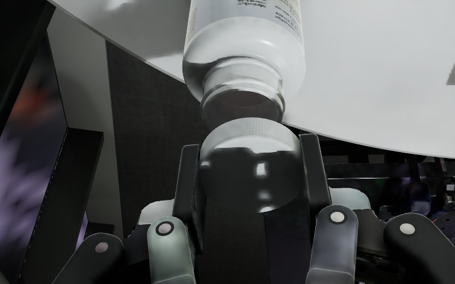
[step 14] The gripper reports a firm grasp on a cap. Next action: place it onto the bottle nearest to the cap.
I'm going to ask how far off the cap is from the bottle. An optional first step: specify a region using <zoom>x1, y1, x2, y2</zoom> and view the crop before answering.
<zoom>160, 50, 340, 230</zoom>
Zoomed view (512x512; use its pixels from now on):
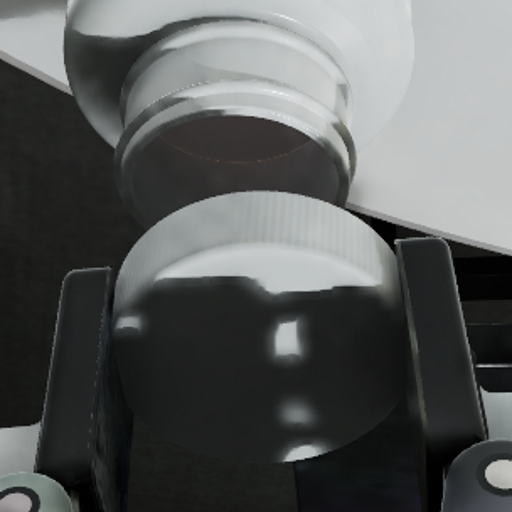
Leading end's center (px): [260, 307]
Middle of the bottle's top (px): [234, 189]
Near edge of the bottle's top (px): [234, 107]
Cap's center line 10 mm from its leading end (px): [260, 358]
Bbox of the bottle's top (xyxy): [121, 108, 350, 260]
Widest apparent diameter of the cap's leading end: 294 px
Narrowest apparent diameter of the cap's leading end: 218 px
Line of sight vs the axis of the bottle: 49°
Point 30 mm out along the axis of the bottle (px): [230, 354]
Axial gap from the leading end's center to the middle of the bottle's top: 24.3 mm
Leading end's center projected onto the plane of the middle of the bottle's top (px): [261, 175]

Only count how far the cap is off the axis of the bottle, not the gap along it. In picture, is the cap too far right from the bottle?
Yes

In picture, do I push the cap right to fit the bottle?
No

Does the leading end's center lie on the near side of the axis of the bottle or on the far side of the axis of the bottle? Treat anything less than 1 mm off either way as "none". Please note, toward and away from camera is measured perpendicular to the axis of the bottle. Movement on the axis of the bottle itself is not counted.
Near side

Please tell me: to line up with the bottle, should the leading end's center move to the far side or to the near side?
Far side

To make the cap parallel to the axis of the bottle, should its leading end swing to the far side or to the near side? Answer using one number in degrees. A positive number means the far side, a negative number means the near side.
-12

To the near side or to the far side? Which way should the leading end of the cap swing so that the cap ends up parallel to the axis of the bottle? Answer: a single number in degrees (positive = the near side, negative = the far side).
12
